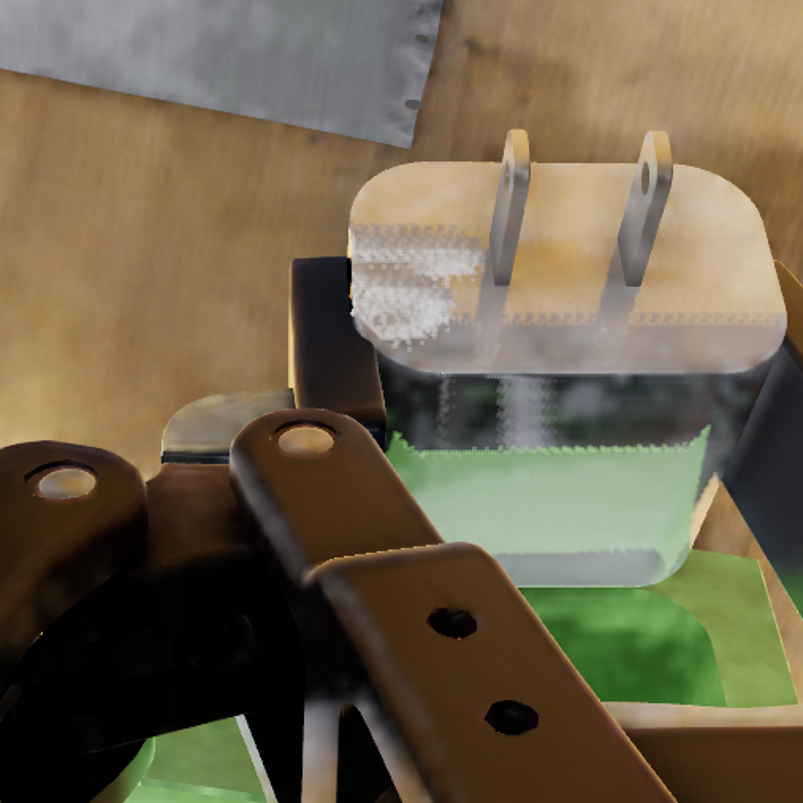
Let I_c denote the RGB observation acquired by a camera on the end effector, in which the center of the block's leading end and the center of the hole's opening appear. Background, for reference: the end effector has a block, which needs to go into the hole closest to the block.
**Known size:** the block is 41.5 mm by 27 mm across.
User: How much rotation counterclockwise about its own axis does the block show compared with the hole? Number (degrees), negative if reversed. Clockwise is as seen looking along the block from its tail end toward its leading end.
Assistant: 4.9
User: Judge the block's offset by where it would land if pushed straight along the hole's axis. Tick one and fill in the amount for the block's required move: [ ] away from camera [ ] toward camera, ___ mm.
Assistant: Toward camera, 3.1 mm
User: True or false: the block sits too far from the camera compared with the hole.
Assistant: True
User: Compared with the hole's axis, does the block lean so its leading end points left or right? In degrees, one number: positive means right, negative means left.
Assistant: 1.8
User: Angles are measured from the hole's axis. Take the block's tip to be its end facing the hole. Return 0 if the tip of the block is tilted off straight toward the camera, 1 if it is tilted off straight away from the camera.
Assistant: 1
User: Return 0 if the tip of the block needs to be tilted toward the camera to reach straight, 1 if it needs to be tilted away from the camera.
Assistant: 0
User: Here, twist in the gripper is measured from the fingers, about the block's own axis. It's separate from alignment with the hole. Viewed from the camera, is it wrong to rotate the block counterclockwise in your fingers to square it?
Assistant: No
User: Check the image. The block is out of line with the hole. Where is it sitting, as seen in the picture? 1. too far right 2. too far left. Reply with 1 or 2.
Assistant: 2
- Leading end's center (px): (510, 486)
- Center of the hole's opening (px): (555, 654)
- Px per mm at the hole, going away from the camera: 5.7
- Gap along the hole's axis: 19.8 mm
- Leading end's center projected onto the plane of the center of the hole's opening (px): (472, 602)
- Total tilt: 18.9°
